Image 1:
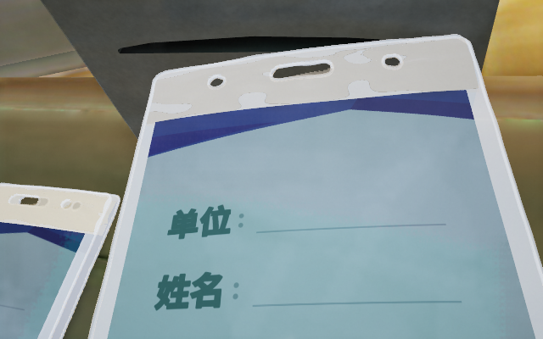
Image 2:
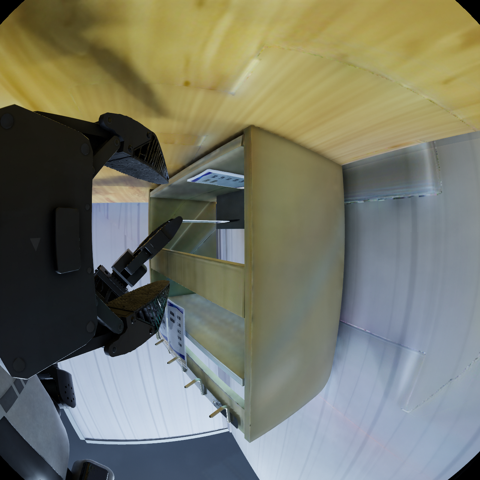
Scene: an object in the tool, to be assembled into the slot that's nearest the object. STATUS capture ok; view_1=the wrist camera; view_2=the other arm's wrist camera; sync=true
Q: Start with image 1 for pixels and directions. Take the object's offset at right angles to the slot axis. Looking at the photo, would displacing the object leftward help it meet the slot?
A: Yes

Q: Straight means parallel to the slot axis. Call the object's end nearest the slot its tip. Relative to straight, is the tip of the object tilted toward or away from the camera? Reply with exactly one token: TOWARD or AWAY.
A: AWAY

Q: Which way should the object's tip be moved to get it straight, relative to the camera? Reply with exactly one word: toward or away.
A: toward

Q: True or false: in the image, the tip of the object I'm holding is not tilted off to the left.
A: False

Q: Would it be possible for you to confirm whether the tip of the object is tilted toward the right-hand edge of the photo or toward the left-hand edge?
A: It is tilted toward the left-hand edge.

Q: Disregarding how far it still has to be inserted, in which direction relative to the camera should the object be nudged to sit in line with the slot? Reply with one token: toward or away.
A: away
